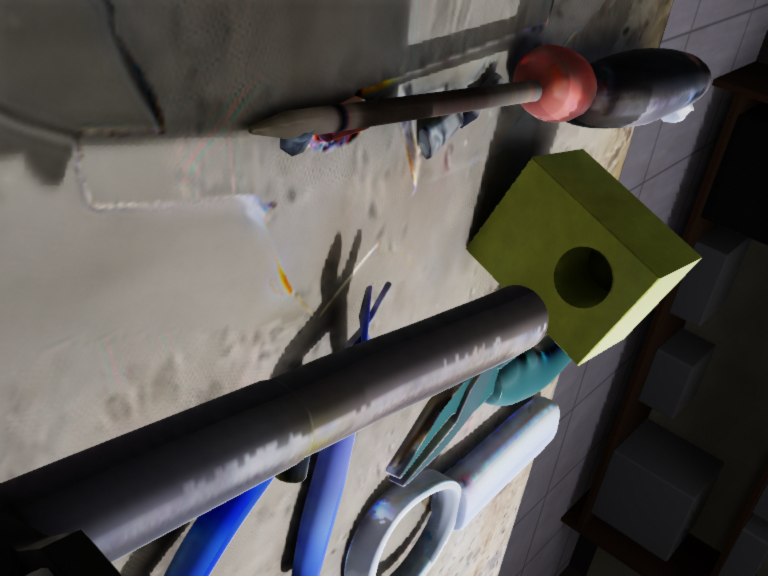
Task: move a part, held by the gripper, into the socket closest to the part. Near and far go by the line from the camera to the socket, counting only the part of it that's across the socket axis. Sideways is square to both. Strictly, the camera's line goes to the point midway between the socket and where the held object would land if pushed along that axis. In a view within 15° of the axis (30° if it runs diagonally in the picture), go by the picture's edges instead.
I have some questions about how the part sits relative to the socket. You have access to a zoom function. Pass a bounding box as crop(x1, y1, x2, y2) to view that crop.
crop(270, 140, 640, 510)
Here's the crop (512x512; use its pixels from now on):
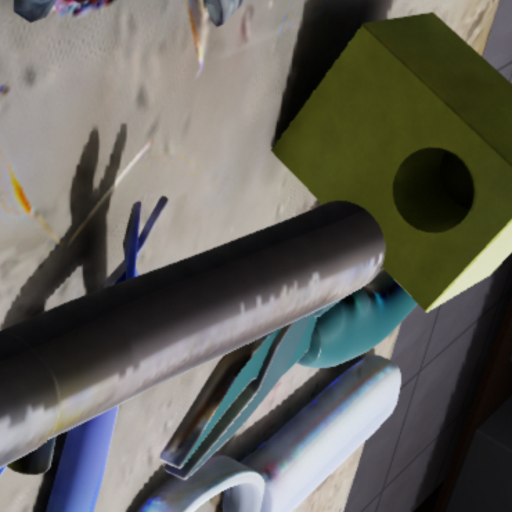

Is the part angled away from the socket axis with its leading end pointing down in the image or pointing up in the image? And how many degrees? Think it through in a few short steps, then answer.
Leading end at (344, 244)
50 mm back along its center line: (183, 317)
If it were straight, that would be at (185, 314)
The difference has a component of 2.4 px down in the image
At about 6.29 px/mm, that's 2.4 / 6.29 = 0.4 mm
Its rear end leans asin(0.4 / 50) = 0° that way
=> 0°

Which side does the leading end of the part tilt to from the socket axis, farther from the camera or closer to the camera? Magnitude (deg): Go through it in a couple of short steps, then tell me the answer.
If it were straight, the part would be seen about 33° from end-on
It's seen about 34° from end-on
Its rear end leans 34 - 33 = 1° farther from the camera, so its leading end points closer to the camera
=> closer, 1°

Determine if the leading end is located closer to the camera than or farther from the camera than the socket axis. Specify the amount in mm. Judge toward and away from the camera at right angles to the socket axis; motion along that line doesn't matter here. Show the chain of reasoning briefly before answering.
Leading end at (344, 244), socket at (431, 190)
Gap along the axis ≈ 47.3 mm
Pushed straight in, it lands at (451, 197)
Its miss has a component of 15.2 px closer to the camera
Scale that way ≈ 4.03 px/mm
Offset = 15.2 / 4.03 = 3.8 mm
=> closer, 3.8 mm

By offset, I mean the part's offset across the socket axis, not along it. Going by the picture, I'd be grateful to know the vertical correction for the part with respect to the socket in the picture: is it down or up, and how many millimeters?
Up, 3.2 mm
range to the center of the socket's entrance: 26.4 cm
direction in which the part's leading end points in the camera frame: [0.64, -0.21, 0.74]
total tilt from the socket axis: 1°
